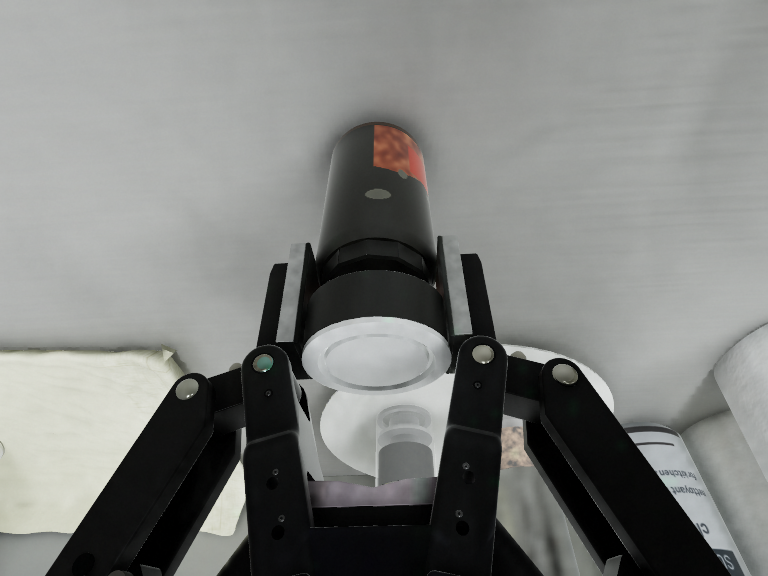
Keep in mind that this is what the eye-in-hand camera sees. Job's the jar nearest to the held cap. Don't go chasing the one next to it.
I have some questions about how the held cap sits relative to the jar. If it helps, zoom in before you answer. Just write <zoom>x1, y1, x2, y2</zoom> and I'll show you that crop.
<zoom>270, 180, 510, 420</zoom>
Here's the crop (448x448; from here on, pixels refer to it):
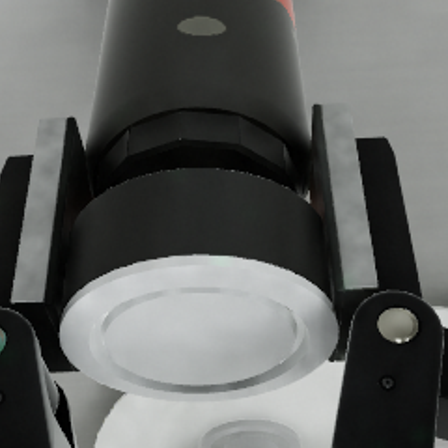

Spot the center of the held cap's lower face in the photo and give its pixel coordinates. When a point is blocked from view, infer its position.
[198, 250]

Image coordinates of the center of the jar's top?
[198, 218]

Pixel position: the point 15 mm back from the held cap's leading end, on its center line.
[199, 333]

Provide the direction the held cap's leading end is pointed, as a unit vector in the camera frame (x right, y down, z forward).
[-0.02, -0.79, 0.62]

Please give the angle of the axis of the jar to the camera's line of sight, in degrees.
46°

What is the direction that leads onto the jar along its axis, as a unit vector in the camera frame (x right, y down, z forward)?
[0.00, -0.71, 0.70]

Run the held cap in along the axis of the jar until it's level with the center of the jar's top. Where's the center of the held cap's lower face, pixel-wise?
[199, 210]

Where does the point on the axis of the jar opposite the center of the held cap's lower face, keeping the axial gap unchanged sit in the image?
[197, 258]

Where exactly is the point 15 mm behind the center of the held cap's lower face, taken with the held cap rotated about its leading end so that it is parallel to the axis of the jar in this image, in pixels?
[197, 327]

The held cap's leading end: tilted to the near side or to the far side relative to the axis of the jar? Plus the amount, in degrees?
near side, 7°

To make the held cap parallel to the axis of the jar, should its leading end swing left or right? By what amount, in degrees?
right, 1°

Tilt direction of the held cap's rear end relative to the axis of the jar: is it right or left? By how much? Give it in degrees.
right, 1°

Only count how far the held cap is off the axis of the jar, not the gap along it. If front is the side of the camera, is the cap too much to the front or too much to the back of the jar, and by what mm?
Too much to the front, 1.8 mm.

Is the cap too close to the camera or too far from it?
Too close
